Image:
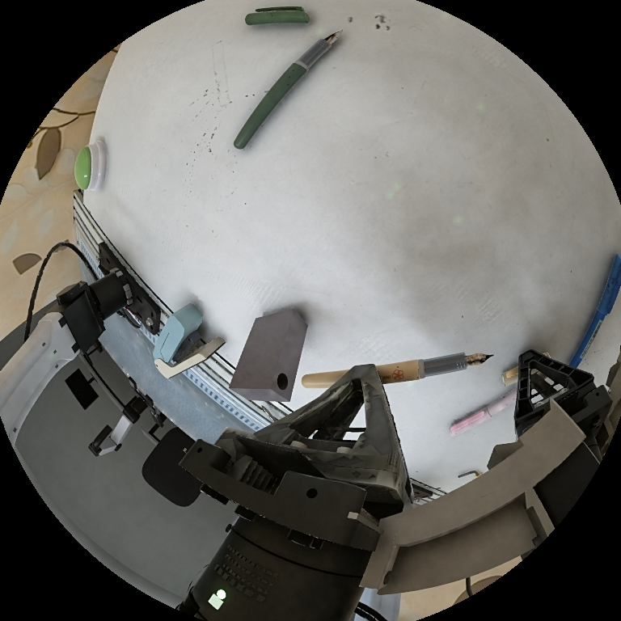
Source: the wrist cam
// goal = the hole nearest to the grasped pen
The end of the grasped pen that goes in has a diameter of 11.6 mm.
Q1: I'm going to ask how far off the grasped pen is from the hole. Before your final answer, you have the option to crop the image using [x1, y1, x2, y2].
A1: [250, 330, 350, 430]
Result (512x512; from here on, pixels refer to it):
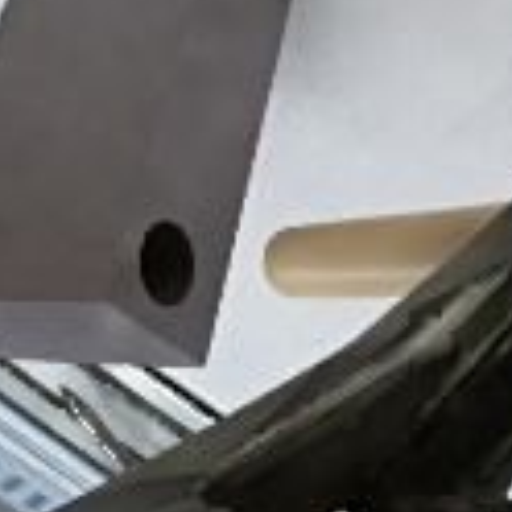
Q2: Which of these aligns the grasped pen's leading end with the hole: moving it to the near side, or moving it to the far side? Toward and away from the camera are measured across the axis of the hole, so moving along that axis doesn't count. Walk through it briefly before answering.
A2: Leading end at (270, 264), hole at (167, 263)
Gap along the axis ≈ 11.6 mm
Pushed straight in, it lands at (204, 266)
Its miss has a component of 37.0 px to the far side
Scale that way ≈ 4.22 px/mm
Offset = 37.0 / 4.22 = 8.8 mm
Answer: near side
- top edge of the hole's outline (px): (165, 220)
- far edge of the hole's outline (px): (194, 262)
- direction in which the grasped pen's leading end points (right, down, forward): [-0.85, 0.21, 0.48]
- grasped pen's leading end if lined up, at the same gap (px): (235, 261)
